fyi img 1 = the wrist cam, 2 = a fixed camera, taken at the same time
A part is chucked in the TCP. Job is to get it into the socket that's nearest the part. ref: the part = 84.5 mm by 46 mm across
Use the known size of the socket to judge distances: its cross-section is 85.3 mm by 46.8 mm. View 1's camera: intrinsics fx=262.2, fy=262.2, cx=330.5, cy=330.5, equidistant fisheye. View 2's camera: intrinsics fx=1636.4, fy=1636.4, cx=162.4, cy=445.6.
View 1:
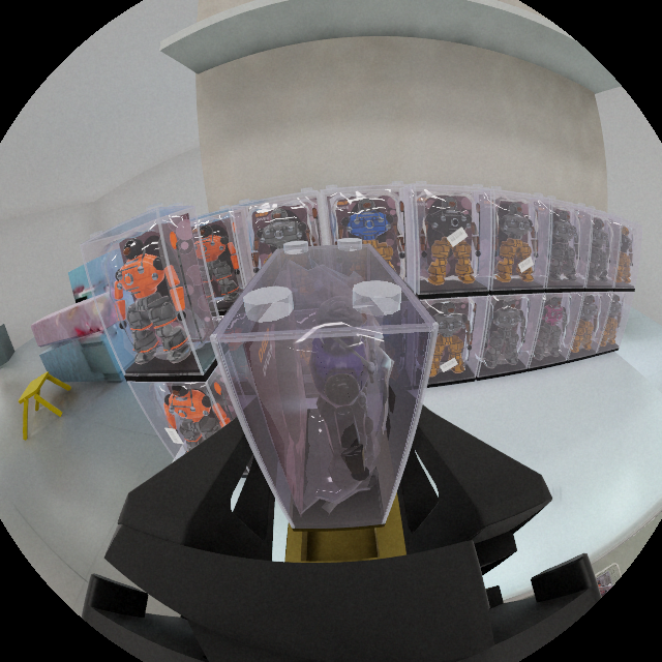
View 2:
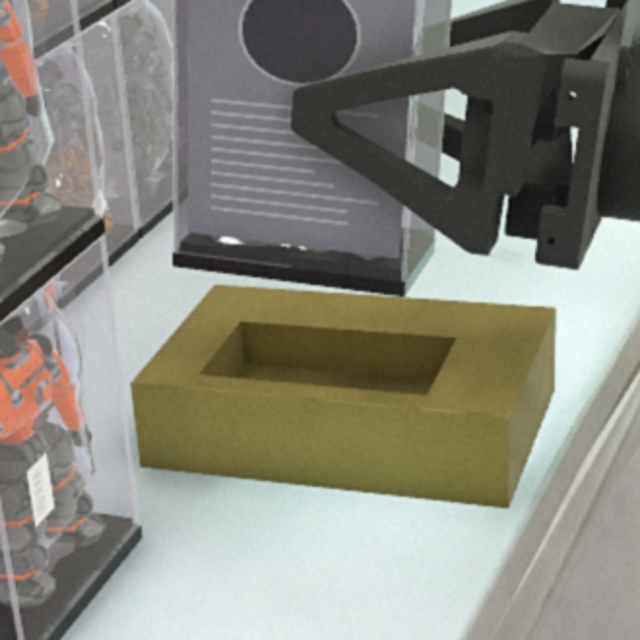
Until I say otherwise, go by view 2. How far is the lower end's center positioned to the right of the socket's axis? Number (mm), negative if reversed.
-6.5
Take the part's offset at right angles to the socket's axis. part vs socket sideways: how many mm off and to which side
6.5 mm, left
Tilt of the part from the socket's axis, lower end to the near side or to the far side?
Near side
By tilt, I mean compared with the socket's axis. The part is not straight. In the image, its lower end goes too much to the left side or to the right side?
left
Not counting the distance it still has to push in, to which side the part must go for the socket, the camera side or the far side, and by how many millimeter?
To the camera side, 4.5 mm.
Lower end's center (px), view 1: (335, 465)
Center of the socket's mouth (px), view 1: (337, 503)
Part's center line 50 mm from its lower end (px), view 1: (331, 409)
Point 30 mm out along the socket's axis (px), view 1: (333, 481)
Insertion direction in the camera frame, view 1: [0.11, 0.90, 0.43]
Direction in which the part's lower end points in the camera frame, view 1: [0.05, 0.87, 0.49]
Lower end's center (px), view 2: (304, 259)
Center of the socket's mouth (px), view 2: (328, 356)
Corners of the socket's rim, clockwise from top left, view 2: (240, 321), (457, 337), (426, 395), (198, 374)
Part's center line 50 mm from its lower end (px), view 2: (309, 123)
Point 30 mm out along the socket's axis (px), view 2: (324, 281)
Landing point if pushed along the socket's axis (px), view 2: (310, 351)
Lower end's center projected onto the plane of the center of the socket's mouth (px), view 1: (340, 493)
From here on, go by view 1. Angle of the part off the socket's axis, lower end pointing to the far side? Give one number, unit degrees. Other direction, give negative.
5
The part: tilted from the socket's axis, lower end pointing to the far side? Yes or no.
Yes
